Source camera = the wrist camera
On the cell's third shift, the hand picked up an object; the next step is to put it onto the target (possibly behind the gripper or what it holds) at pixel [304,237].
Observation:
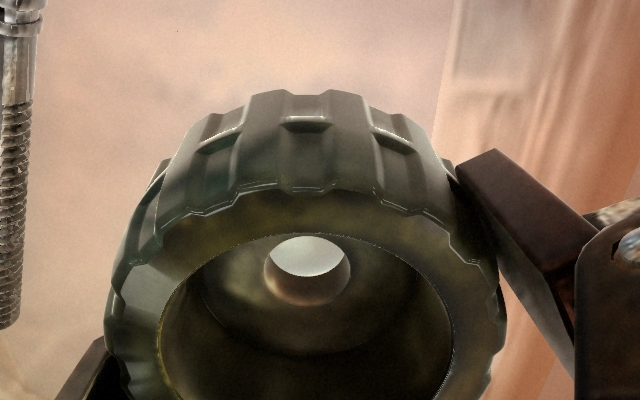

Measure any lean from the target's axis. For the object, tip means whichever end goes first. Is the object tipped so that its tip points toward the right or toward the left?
Its tip points toward the right.

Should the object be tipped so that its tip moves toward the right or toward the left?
Its tip should move toward the left.

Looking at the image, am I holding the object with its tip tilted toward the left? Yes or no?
No
